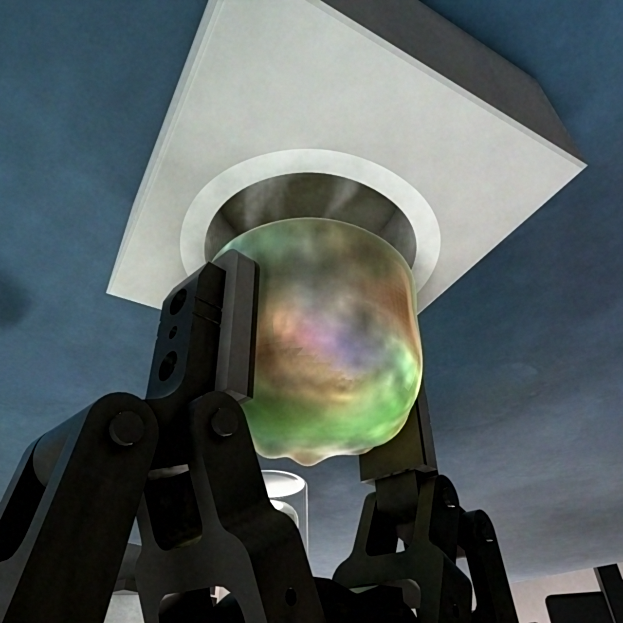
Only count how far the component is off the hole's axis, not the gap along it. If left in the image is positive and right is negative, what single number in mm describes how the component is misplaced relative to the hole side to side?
+0.8 mm

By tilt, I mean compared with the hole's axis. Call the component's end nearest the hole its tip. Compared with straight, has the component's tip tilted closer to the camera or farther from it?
Closer to the camera.

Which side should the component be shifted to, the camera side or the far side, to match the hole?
The camera side, 6.3 mm.

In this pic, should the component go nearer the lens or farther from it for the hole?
Nearer
